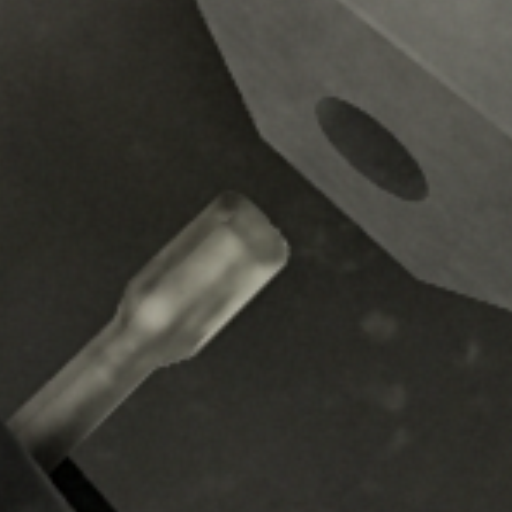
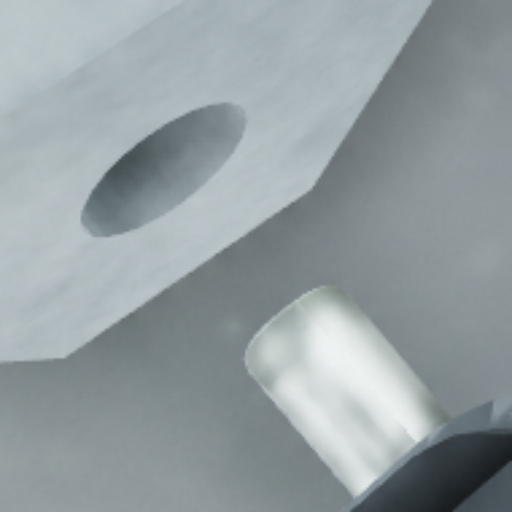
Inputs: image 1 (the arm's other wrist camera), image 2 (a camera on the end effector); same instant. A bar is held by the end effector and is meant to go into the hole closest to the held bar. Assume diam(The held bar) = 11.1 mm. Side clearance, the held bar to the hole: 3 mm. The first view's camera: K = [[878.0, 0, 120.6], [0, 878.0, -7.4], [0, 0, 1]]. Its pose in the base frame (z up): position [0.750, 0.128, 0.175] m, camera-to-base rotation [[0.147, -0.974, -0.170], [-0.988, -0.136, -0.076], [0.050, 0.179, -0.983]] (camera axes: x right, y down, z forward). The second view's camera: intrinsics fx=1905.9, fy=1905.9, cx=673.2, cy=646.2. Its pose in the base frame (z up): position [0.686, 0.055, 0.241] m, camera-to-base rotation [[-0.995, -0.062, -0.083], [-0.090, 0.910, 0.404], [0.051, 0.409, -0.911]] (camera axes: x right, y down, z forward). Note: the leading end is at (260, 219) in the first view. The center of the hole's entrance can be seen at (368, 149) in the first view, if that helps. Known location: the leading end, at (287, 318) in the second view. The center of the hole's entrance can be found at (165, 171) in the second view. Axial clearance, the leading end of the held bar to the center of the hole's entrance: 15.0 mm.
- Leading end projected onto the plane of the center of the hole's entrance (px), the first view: (340, 138)

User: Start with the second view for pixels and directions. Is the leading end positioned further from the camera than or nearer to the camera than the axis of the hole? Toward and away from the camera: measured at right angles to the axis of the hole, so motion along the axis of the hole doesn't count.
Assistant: Further
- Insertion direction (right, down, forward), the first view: [0.73, -0.62, 0.29]

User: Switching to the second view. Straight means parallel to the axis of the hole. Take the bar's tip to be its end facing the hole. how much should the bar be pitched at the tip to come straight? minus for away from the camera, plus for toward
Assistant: -4°
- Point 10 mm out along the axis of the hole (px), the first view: (315, 205)
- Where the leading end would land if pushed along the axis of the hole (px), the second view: (181, 185)
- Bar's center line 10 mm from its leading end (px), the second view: (360, 406)
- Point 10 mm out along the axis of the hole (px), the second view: (237, 262)
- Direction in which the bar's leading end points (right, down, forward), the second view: [-0.64, -0.77, -0.06]
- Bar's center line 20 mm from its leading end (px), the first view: (141, 336)
